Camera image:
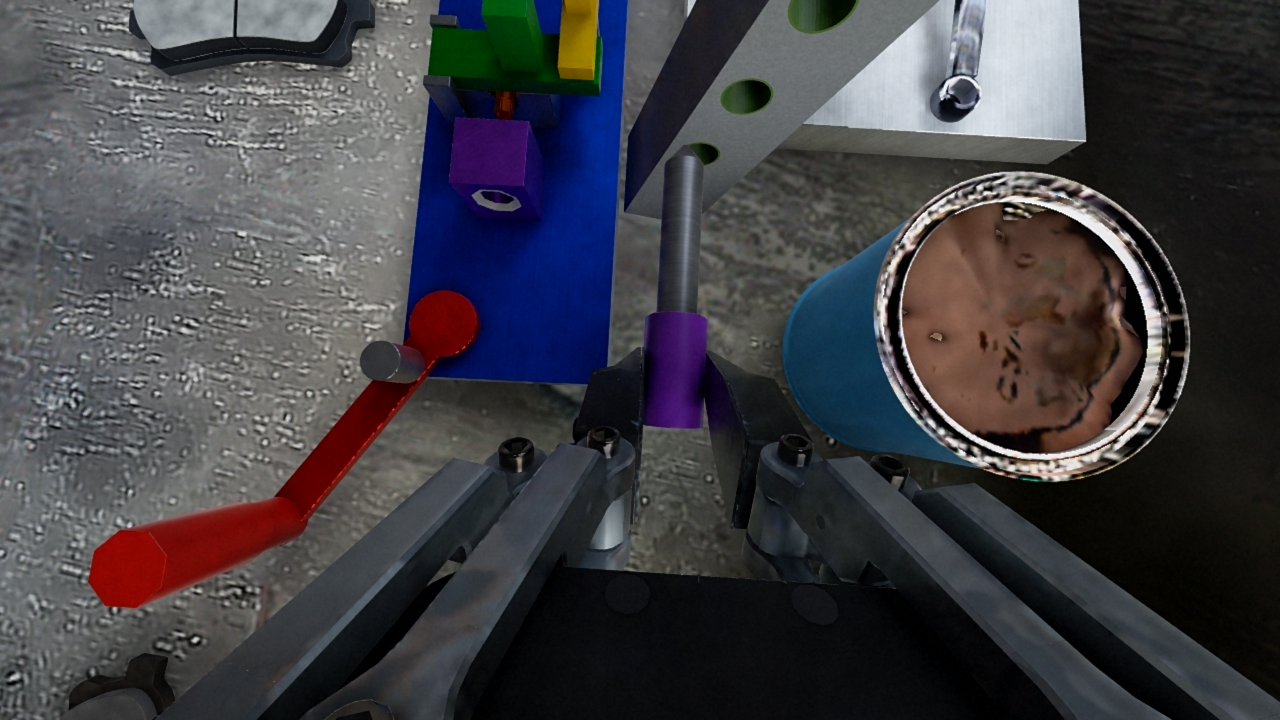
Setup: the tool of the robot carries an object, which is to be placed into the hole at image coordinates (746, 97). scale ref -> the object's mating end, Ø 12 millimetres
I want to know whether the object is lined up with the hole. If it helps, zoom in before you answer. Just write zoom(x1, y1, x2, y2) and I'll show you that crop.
zoom(550, 30, 800, 280)
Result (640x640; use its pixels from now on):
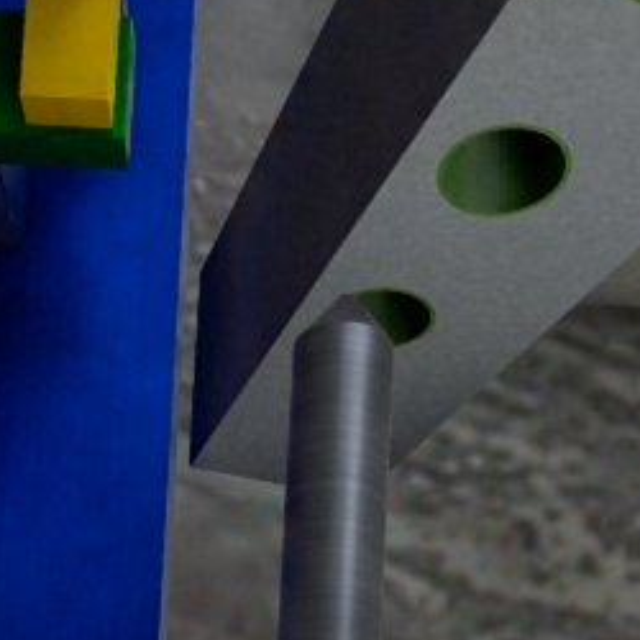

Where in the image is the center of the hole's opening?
(503, 173)

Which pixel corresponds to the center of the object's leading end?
(346, 298)

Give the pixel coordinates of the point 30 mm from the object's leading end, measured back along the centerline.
(333, 541)

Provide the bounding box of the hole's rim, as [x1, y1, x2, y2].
[442, 128, 566, 213]

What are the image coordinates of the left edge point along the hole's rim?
(442, 176)

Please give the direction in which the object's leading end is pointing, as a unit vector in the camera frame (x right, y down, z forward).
[0.06, -0.99, 0.09]

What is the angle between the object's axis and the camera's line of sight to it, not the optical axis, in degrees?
59 degrees

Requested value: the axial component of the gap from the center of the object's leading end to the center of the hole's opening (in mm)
17.1 mm

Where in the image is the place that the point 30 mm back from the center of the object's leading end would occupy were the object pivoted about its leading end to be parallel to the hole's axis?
(335, 540)

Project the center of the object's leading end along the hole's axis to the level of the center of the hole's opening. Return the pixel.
(351, 165)

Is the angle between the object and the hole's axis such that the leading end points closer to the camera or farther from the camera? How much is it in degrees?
closer, 1 degree

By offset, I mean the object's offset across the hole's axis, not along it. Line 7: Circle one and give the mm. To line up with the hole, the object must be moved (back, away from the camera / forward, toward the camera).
Back, away from the camera, 2.8 mm

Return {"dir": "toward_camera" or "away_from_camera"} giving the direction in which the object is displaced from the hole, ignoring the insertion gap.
{"dir": "toward_camera"}
